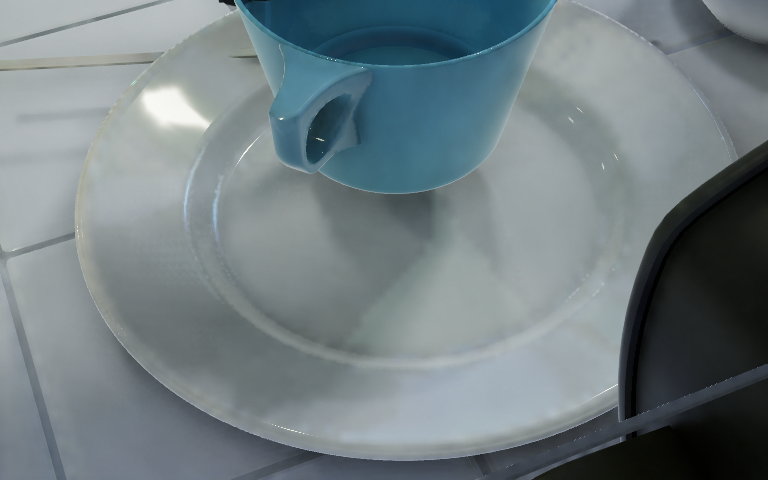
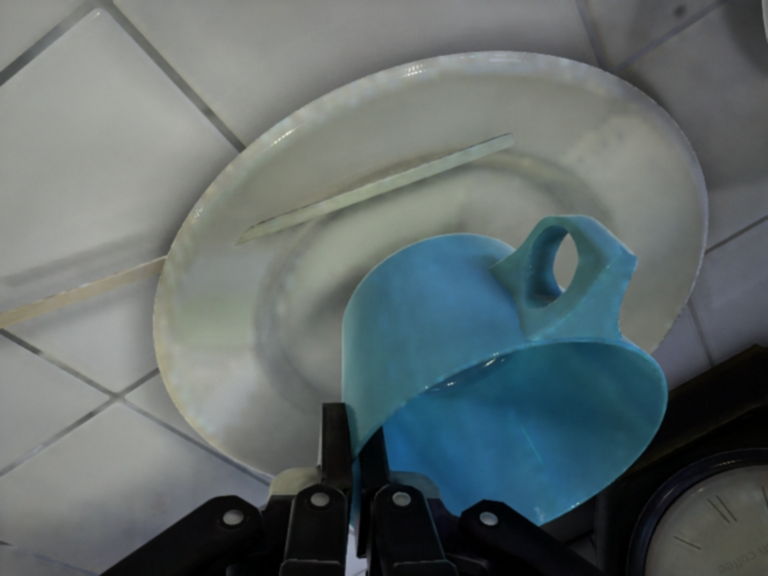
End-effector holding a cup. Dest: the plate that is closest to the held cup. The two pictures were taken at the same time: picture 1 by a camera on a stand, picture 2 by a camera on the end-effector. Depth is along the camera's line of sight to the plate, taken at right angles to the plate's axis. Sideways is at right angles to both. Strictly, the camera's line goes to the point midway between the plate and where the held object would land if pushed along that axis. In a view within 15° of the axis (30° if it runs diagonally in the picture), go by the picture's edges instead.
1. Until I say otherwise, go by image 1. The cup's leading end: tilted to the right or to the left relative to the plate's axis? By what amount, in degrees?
left, 1 degree
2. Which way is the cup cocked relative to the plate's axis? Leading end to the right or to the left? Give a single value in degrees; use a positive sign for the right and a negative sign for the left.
-1
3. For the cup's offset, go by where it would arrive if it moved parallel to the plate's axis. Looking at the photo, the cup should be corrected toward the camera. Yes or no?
Yes
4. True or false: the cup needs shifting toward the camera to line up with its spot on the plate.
True
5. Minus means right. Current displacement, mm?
3 mm
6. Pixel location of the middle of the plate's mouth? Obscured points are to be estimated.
(407, 168)
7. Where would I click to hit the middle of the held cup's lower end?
(395, 119)
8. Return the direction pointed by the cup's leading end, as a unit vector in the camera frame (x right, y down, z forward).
[0.01, 0.66, 0.75]
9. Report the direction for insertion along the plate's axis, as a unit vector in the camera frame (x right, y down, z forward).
[0.03, 0.67, 0.75]
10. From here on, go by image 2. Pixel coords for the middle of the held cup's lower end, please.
(437, 310)
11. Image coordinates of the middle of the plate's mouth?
(448, 333)
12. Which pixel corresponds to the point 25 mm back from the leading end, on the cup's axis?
(461, 360)
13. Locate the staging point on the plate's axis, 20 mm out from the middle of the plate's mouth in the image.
(464, 371)
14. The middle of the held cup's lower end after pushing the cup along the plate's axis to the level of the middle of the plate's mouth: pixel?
(434, 301)
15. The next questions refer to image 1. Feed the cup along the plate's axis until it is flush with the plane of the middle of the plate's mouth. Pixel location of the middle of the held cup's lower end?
(395, 130)
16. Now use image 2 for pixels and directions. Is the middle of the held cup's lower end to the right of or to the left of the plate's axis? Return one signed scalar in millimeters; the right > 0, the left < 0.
0
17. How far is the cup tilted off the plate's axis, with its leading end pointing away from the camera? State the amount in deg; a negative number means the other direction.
-1
